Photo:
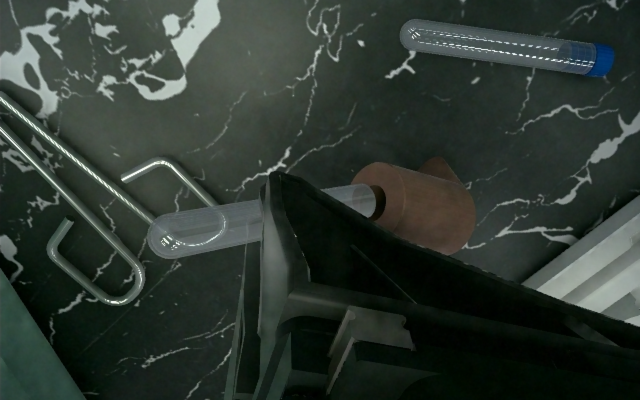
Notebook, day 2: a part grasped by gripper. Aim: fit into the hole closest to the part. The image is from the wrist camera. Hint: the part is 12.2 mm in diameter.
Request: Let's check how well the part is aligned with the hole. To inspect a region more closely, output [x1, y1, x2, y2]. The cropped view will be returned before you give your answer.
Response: [320, 140, 420, 240]
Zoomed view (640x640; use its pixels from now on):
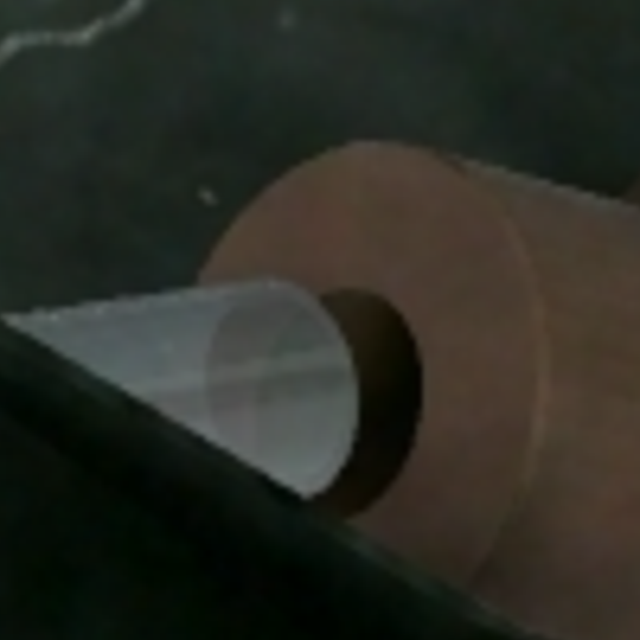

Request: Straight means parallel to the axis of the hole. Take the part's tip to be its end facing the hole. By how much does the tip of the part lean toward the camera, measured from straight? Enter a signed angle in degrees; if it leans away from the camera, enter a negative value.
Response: -4.7°

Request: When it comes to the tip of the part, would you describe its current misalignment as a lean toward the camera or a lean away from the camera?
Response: Away

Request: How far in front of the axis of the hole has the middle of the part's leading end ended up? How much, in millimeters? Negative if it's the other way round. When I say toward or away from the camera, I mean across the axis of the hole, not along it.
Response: 0

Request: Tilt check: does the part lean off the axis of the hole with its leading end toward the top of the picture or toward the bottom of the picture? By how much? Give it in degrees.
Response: up, 15.6 degrees

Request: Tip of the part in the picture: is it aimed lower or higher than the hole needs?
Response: higher
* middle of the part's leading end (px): (274, 389)
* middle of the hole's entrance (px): (336, 405)
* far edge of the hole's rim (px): (257, 388)
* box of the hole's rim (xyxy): [254, 288, 423, 523]
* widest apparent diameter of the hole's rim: 238 px
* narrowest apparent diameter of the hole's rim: 165 px
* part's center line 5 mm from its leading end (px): (208, 401)
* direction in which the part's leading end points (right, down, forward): [0.75, -0.13, 0.65]
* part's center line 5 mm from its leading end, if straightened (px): (206, 375)
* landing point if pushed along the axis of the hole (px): (331, 401)
